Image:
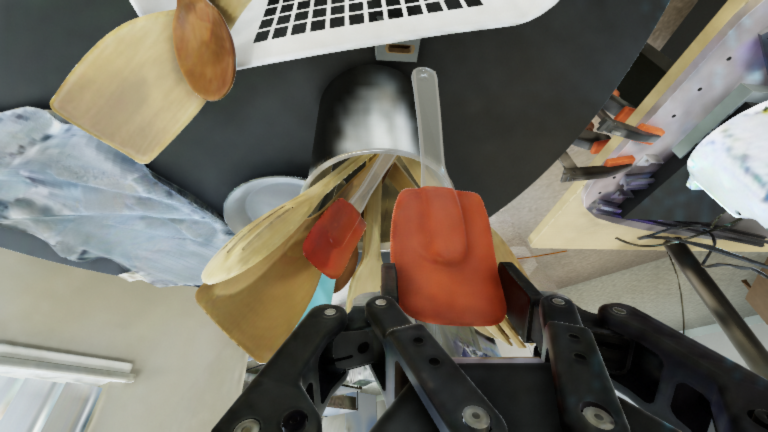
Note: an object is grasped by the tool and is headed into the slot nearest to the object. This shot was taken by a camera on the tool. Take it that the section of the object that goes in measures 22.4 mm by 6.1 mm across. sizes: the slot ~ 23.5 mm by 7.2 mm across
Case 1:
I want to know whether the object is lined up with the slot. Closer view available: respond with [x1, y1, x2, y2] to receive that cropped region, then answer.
[360, 20, 470, 130]
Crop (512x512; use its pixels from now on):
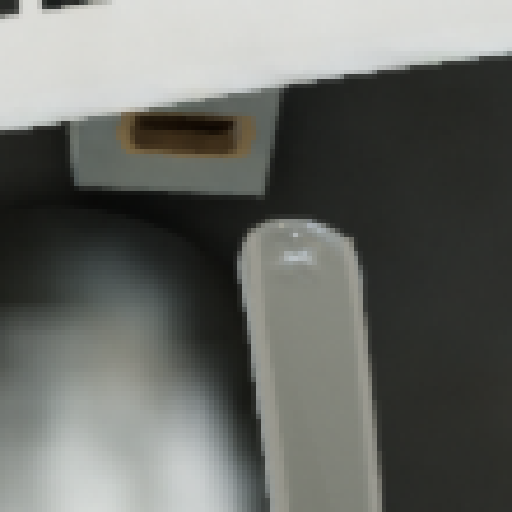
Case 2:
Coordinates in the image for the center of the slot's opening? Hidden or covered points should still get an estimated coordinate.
(186, 134)
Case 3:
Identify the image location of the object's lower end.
(293, 228)
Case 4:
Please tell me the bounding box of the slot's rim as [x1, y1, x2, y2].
[131, 114, 240, 154]
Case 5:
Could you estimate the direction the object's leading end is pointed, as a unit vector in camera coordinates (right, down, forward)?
[0.02, -0.76, 0.64]
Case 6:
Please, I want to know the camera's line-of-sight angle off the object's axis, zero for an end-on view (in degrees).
25
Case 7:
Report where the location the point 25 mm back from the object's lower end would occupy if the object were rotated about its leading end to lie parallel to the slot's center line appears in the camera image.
(312, 290)
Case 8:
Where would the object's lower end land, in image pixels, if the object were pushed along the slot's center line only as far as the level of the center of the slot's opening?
(279, 179)
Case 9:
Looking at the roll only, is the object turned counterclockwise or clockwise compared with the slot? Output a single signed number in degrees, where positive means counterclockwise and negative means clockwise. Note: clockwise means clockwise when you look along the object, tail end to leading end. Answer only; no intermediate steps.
2
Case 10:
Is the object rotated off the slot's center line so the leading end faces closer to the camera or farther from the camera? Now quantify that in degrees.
3 deg farther
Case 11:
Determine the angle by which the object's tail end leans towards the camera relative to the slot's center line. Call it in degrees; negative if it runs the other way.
3
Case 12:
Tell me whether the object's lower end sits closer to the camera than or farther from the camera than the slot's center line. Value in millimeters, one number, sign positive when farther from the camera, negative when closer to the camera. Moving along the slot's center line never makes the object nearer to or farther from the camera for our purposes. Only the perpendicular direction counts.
15.8
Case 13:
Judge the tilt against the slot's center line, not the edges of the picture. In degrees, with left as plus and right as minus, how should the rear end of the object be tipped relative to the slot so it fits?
-4°
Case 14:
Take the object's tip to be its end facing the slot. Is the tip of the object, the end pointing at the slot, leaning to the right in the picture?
Yes
